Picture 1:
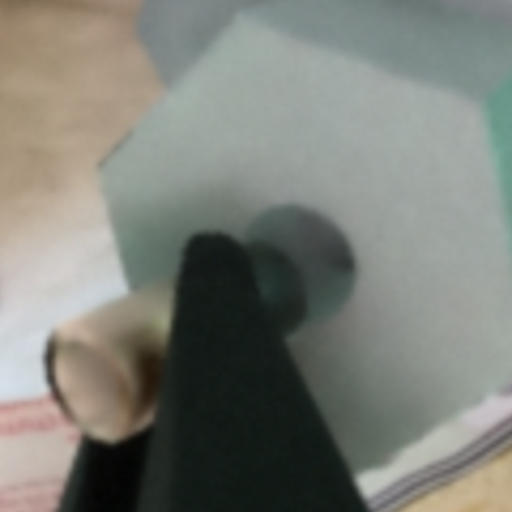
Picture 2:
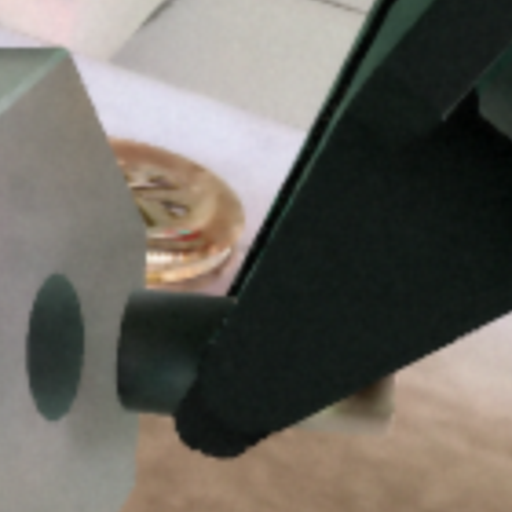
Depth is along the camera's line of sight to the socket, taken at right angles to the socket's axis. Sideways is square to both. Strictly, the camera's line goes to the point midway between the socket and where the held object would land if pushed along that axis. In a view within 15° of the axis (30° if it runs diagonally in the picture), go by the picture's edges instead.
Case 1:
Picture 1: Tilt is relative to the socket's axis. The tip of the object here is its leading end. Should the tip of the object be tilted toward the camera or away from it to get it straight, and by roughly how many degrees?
Away from the camera, 7°
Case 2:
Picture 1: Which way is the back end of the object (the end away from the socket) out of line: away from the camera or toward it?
Away from the camera
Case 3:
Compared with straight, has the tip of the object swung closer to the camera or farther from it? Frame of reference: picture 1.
closer
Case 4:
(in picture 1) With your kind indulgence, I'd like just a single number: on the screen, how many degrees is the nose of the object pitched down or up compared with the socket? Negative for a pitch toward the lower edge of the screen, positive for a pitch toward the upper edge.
-7°
